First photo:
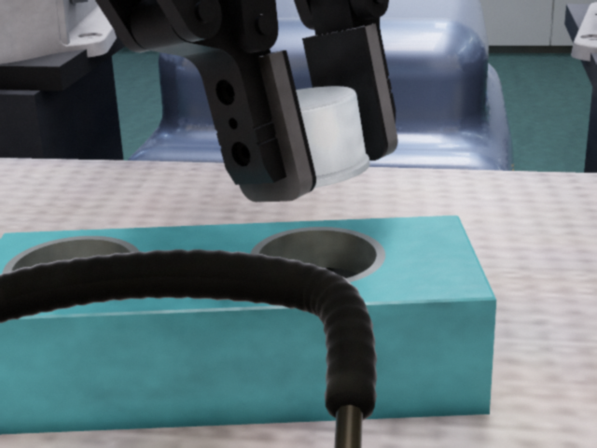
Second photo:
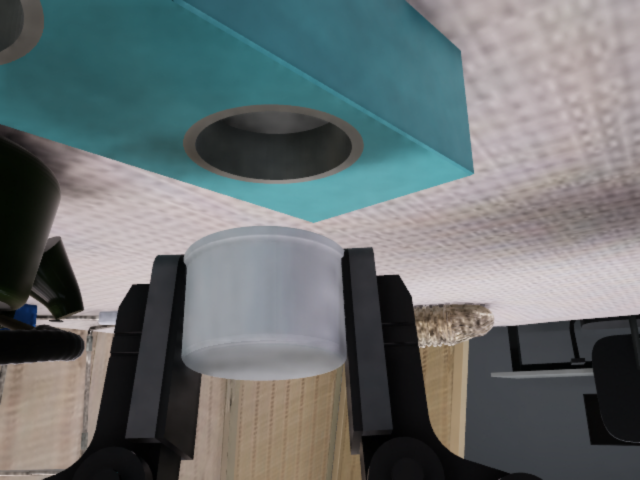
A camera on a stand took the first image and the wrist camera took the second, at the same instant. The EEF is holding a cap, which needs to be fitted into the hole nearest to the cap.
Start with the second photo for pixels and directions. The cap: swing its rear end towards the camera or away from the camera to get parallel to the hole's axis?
Away
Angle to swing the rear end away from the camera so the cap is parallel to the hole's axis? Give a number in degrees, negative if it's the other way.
10
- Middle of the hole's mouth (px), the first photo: (317, 254)
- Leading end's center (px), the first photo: (310, 173)
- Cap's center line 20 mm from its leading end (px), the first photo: (299, 103)
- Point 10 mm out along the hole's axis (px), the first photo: (316, 223)
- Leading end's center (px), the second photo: (266, 262)
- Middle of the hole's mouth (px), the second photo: (274, 150)
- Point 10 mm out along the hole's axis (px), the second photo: (274, 191)
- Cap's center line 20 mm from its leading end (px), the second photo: (265, 356)
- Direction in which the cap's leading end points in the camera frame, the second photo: [-0.03, -0.90, 0.44]
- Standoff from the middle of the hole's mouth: 0.026 m
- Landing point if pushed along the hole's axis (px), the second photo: (267, 149)
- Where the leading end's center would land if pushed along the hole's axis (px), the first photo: (312, 256)
